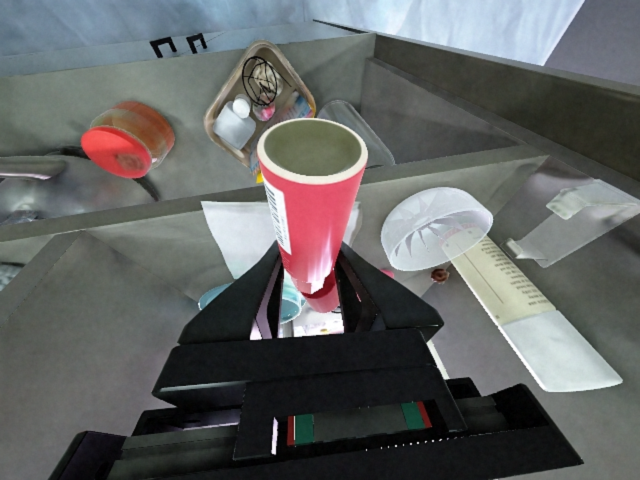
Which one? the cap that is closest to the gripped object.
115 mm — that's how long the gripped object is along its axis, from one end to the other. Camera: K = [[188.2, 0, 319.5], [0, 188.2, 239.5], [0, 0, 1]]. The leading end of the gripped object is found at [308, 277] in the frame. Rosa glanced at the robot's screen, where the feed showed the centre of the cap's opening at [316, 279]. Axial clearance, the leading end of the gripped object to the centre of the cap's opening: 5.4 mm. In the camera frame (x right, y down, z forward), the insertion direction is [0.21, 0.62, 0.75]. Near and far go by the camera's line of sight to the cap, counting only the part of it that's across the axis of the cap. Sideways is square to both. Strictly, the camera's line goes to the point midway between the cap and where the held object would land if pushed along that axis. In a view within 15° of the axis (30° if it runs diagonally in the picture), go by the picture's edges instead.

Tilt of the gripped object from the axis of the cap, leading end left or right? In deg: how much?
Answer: 11 degrees left
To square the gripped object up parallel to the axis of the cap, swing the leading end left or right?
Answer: Right
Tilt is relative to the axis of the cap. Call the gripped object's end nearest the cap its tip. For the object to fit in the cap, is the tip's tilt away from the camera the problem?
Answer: Yes
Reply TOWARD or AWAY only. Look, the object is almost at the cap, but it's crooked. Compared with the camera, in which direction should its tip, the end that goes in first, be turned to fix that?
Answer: TOWARD
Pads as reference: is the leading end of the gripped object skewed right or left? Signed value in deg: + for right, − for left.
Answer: 0
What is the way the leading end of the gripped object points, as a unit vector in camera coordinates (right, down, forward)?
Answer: [-0.06, 0.54, 0.84]
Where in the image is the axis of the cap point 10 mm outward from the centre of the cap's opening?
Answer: [313, 273]
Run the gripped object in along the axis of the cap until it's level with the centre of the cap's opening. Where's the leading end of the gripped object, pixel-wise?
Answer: [310, 280]
